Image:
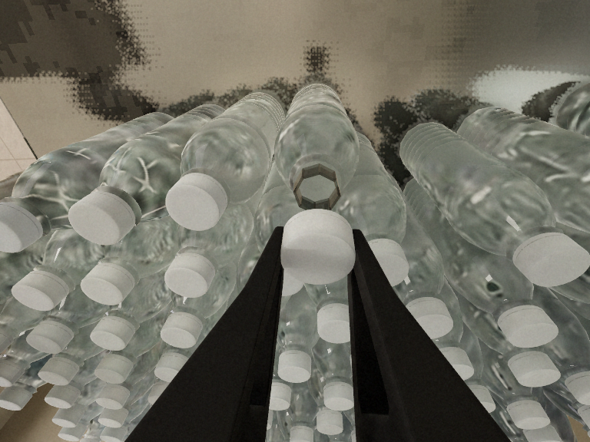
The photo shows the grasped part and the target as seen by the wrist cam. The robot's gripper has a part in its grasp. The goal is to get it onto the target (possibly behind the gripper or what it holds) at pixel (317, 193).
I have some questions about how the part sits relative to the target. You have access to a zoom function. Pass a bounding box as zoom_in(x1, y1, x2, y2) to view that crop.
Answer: zoom_in(230, 160, 380, 310)
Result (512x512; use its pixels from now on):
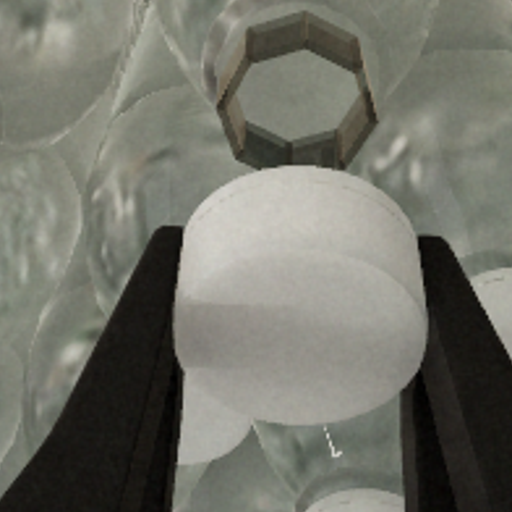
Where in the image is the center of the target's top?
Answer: (296, 114)
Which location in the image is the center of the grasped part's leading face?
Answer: (297, 259)
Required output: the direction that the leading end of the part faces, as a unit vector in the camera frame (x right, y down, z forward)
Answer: [0.06, -0.62, 0.78]
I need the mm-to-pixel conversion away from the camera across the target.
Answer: 6.3
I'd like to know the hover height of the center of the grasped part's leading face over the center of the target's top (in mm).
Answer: 27 mm
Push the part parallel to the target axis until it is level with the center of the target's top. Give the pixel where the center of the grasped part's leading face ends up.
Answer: (296, 147)
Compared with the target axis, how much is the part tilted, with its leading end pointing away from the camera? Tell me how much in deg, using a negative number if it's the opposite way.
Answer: -5
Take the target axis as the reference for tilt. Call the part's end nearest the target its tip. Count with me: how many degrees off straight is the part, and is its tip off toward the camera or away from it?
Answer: 5 degrees, toward the camera.
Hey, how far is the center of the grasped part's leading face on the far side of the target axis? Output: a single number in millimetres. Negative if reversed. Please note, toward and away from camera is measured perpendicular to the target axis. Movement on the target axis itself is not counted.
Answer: 5
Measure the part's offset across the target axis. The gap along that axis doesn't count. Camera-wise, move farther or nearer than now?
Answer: Nearer
